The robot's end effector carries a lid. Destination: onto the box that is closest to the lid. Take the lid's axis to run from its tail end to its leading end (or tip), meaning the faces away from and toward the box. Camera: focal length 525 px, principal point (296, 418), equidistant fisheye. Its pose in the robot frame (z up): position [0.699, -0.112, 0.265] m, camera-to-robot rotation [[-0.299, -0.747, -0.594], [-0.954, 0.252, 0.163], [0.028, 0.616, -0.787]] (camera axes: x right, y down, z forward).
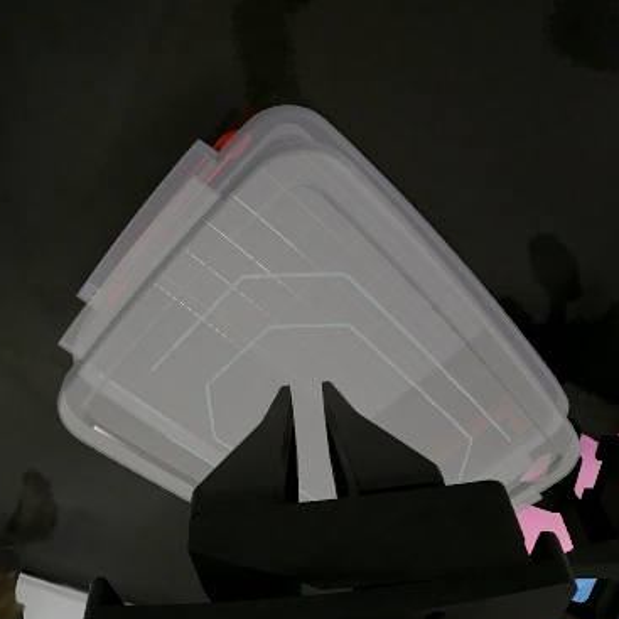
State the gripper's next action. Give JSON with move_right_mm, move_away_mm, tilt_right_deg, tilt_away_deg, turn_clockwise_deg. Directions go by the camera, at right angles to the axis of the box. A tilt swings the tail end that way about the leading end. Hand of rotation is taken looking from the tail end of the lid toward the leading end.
{"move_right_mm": 0.4, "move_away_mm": -11.5, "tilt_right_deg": -1, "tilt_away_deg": -4, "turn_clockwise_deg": -1}
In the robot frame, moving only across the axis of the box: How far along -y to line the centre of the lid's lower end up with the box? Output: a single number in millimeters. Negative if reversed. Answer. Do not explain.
+2
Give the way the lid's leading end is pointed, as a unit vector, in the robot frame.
[0.07, 0.00, -1.00]
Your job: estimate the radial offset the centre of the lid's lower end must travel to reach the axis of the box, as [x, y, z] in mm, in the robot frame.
[11.3, -1.7, 0.0]
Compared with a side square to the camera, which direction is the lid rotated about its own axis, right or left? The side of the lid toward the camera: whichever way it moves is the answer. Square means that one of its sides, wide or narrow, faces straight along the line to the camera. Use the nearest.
left
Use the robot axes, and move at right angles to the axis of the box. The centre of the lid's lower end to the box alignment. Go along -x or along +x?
+x
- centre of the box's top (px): (341, 391)
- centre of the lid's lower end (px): (346, 426)
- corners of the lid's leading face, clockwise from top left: (300, 111), (586, 445), (364, 578), (45, 402)
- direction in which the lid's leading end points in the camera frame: [-0.05, -0.67, 0.74]
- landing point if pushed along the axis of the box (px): (344, 413)
